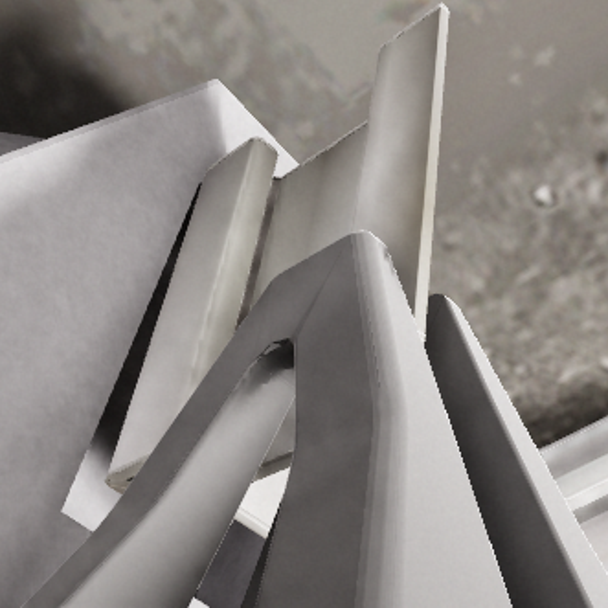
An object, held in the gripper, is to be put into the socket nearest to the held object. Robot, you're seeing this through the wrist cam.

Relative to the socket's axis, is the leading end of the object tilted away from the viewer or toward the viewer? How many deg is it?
Toward, 1 degree

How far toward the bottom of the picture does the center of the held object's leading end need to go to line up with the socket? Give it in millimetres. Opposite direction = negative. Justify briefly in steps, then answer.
Leading end at (277, 393), socket at (250, 416)
Gap along the axis ≈ 6.4 mm
Pushed straight in, it lands at (247, 401)
Its miss has a component of 15.7 px toward the top of the picture
Scale that way ≈ 6.55 px/mm
Offset = 15.7 / 6.55 = 2.4 mm
So: 2.4
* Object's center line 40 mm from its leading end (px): (498, 288)
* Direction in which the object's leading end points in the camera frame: [-0.70, 0.41, 0.58]
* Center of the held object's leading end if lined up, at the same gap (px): (280, 409)
